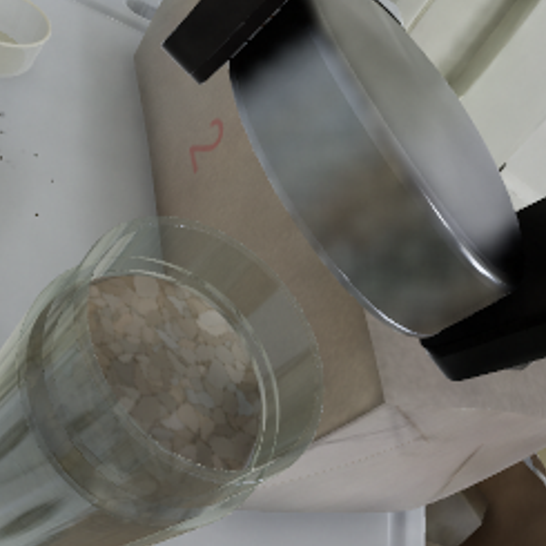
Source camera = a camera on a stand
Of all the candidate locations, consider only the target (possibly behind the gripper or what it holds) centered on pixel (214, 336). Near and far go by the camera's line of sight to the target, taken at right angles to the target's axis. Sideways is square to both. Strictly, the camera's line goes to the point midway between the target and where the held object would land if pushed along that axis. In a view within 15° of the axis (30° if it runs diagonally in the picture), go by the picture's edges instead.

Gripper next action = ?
Tilt the held component's tail end 10 degrees toward the top of the picture and 3 degrees nearer to the camera, pivoting on its leading end. Shift the held component 2.5 mm toward the bottom of the picture and 16.1 mm nearer to the camera. Then slide it straight on.
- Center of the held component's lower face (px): (355, 170)
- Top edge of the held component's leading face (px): (248, 29)
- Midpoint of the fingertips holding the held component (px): (334, 178)
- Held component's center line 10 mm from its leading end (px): (415, 124)
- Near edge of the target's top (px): (117, 421)
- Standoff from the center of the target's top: 22.1 mm
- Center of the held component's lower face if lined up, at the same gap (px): (326, 231)
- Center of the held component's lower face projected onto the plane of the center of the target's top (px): (258, 271)
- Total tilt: 11 degrees
